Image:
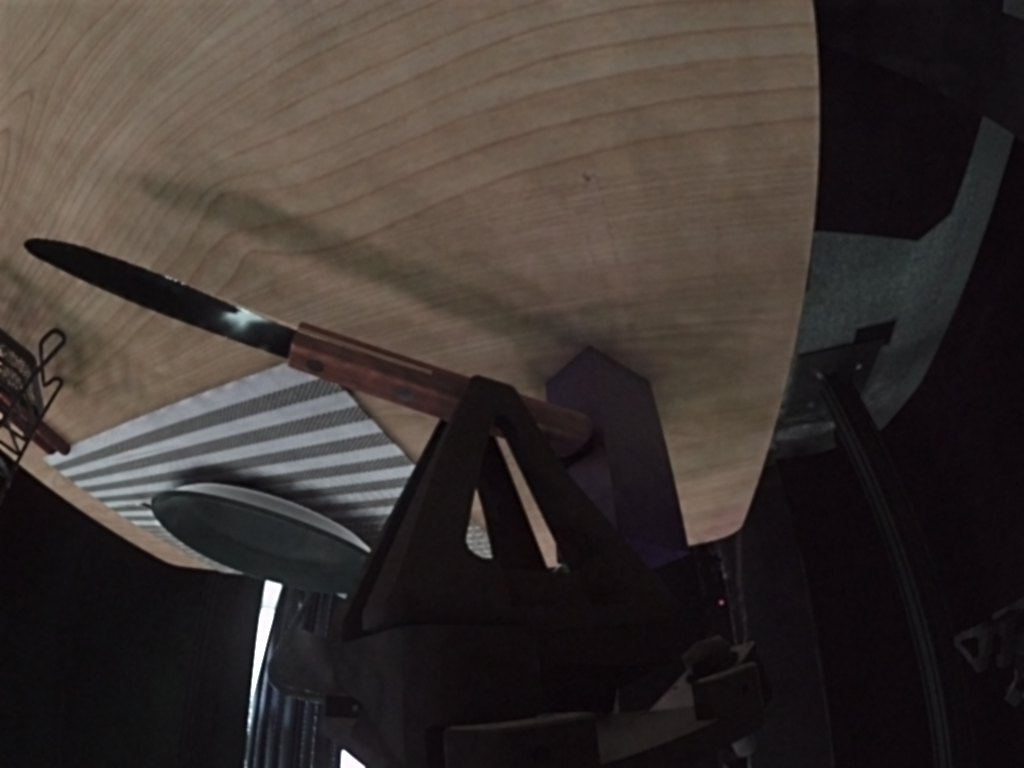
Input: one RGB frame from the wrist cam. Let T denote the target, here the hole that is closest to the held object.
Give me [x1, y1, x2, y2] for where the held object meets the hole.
[520, 400, 630, 510]
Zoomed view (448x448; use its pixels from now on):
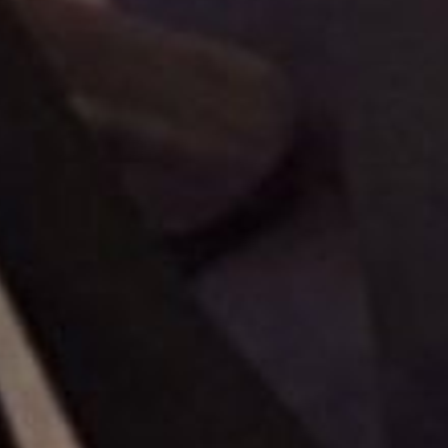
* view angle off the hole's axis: 53°

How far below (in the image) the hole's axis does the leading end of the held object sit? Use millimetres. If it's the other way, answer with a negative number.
-4.1

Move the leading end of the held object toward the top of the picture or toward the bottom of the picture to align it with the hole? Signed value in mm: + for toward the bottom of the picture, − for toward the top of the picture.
4.1
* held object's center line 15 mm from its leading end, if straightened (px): [116, 97]
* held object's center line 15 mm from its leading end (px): [105, 110]

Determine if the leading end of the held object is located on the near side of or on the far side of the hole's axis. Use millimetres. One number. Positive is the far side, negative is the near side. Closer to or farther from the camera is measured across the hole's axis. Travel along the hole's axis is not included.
-3.3
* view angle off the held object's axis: 56°

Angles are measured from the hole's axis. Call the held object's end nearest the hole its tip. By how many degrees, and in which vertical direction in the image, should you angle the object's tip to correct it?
5° down

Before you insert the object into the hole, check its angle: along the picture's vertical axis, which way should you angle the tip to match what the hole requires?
Down
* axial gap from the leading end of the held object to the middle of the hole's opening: 1.8 mm
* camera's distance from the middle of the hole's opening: 15.9 cm
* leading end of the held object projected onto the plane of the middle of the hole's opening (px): [266, 163]

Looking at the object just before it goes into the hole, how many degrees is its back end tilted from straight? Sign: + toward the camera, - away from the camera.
-4°

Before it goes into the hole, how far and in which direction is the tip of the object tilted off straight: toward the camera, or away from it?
4° toward the camera
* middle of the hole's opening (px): [226, 198]
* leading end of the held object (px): [251, 157]
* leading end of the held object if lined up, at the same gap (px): [211, 192]
